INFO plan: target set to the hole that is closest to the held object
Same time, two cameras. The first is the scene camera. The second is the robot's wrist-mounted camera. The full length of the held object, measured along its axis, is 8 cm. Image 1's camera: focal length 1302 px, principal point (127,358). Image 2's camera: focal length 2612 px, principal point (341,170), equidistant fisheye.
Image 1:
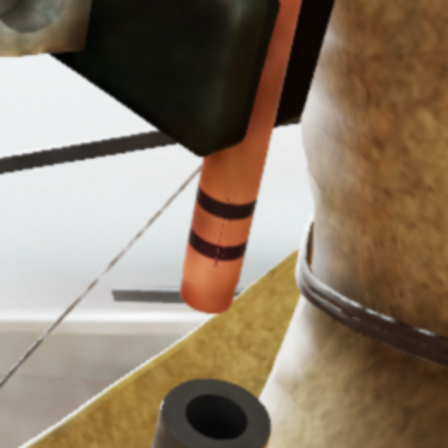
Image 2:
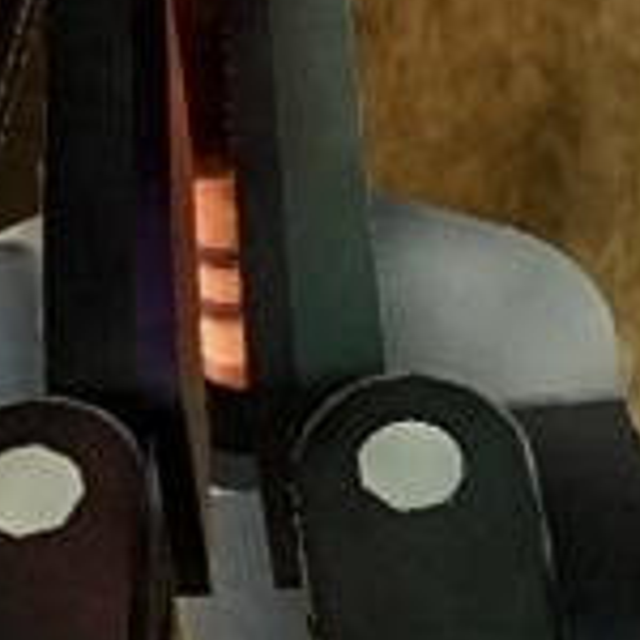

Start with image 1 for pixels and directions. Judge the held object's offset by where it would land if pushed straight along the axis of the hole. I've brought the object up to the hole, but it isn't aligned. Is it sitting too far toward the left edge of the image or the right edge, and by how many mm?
The left edge, 6 mm
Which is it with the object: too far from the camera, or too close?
Too far from the camera, 3 mm.
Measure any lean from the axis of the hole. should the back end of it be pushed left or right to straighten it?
right
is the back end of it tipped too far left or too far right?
left
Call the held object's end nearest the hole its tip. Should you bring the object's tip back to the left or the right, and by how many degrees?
The left, 2°
